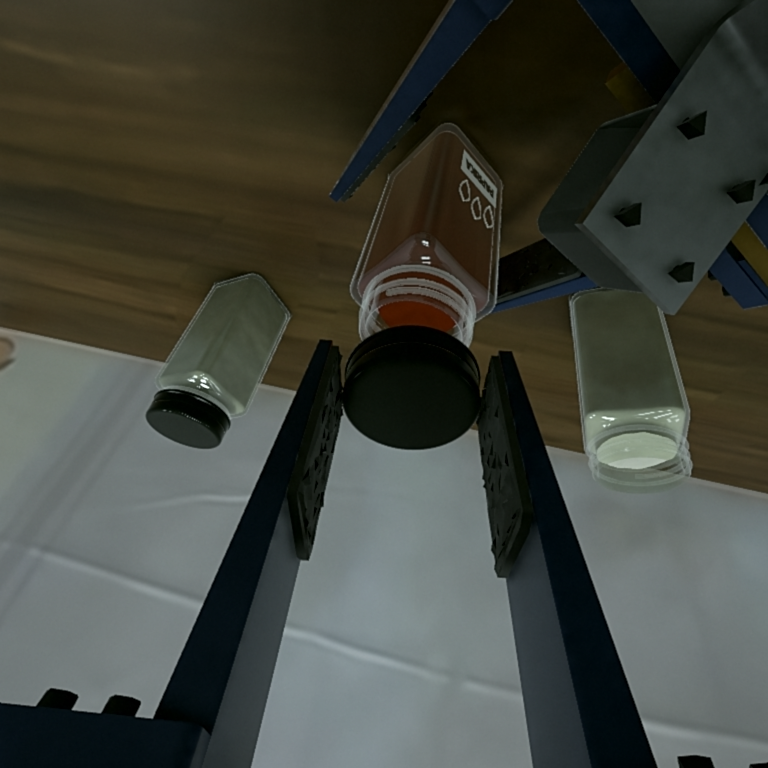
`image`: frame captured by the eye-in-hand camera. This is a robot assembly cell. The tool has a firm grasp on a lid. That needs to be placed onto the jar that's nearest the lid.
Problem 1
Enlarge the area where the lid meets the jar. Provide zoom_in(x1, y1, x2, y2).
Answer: zoom_in(290, 250, 510, 470)
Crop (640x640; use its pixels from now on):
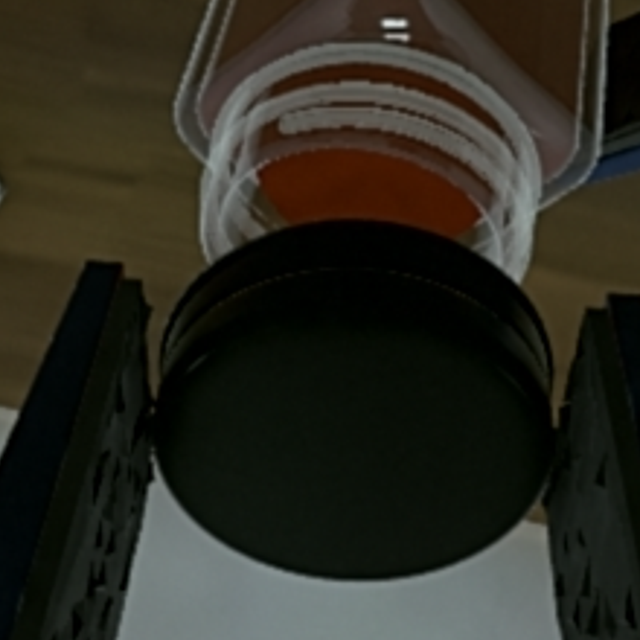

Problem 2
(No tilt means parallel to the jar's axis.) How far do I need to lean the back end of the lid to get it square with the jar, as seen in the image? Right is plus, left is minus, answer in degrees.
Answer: -5°

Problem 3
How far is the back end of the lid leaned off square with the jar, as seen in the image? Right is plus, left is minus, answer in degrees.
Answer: 5°

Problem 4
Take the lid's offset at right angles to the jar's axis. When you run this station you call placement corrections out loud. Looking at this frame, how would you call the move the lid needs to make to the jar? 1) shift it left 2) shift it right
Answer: 1

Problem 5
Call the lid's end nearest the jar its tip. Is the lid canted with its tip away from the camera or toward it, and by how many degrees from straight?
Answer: Tip away from the camera, 11°

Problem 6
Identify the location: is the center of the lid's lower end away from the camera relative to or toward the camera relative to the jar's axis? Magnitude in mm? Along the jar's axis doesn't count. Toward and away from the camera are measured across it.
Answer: away, 2.3 mm

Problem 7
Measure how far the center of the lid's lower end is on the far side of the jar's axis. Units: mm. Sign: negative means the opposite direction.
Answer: +2.3
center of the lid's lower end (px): (354, 375)
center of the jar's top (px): (355, 259)
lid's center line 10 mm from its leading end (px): (350, 443)
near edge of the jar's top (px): (378, 138)
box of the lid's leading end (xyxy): [160, 215, 553, 505]
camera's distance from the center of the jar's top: 14.0 cm
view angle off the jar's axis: 48°
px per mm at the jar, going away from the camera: 6.1

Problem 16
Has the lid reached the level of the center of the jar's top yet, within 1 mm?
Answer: no
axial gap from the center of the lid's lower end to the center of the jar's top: 14.3 mm
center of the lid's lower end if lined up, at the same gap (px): (335, 358)
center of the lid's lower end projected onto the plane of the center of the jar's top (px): (373, 276)
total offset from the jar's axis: 3.2 mm
